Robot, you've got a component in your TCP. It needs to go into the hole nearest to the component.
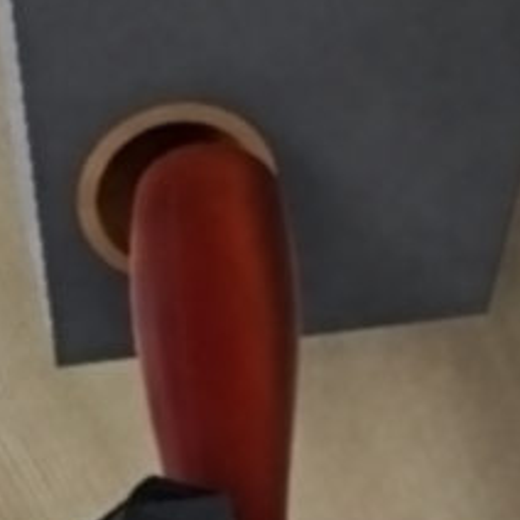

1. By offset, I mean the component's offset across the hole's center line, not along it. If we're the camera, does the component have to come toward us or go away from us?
away from us

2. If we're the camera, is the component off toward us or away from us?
toward us

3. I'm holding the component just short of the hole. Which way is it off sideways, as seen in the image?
Right.

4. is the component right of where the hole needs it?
yes

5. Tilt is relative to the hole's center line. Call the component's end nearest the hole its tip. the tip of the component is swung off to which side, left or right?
right

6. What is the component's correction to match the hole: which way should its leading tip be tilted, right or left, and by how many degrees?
Left, 12 degrees

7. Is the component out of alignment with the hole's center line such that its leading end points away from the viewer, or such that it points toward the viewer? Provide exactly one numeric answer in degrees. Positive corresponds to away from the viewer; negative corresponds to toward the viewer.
-5

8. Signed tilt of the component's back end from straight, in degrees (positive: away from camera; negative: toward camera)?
+5°

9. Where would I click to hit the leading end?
(209, 200)

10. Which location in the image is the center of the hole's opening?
(179, 198)

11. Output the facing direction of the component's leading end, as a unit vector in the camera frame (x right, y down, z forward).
[-0.10, -0.85, 0.52]

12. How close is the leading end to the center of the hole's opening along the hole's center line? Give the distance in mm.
7.1 mm

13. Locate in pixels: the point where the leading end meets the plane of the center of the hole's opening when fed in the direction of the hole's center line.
(196, 167)

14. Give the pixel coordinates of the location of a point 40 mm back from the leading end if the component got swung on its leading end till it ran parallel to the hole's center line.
(301, 429)

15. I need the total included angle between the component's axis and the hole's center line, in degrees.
13°
